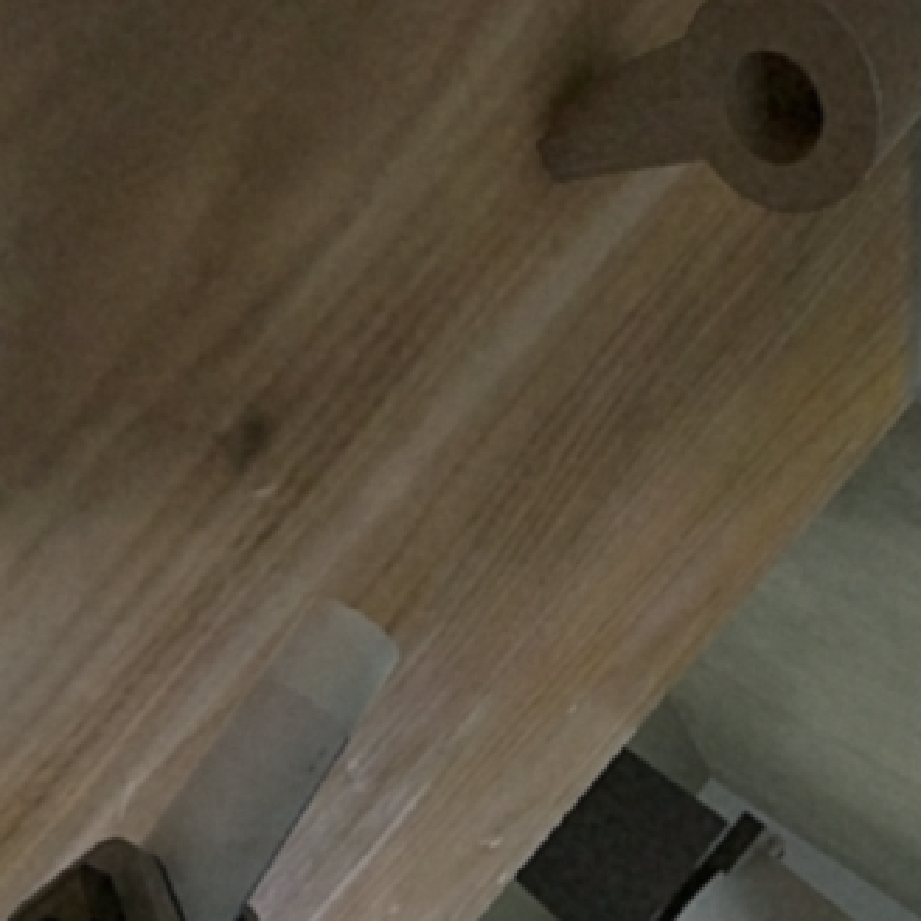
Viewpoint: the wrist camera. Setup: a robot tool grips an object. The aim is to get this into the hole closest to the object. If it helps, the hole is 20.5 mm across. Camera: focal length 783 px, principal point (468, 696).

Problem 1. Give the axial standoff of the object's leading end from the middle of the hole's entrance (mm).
120.6

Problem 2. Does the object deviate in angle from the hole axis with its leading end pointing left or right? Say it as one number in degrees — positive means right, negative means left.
-6

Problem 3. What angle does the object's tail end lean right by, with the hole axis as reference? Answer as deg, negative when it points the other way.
6

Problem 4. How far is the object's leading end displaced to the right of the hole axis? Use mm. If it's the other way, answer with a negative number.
3.9

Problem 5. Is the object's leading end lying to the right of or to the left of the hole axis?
Right

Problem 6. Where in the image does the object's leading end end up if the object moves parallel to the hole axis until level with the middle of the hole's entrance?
(793, 119)

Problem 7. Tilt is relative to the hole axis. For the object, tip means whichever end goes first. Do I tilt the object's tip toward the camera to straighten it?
Yes.

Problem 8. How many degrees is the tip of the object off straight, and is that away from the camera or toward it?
18°, away from the camera

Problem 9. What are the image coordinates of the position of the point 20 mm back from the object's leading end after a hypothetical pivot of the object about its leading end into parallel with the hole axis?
(279, 717)

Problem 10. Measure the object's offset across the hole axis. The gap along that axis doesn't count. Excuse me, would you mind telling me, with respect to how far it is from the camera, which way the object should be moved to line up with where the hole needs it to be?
Farther from the camera

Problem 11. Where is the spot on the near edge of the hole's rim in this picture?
(804, 71)

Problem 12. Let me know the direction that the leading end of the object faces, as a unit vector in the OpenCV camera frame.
[0.48, -0.82, 0.32]

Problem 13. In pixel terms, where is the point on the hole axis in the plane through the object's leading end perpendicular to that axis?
(337, 615)

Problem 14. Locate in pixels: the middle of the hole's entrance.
(771, 111)

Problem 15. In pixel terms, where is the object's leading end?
(355, 629)
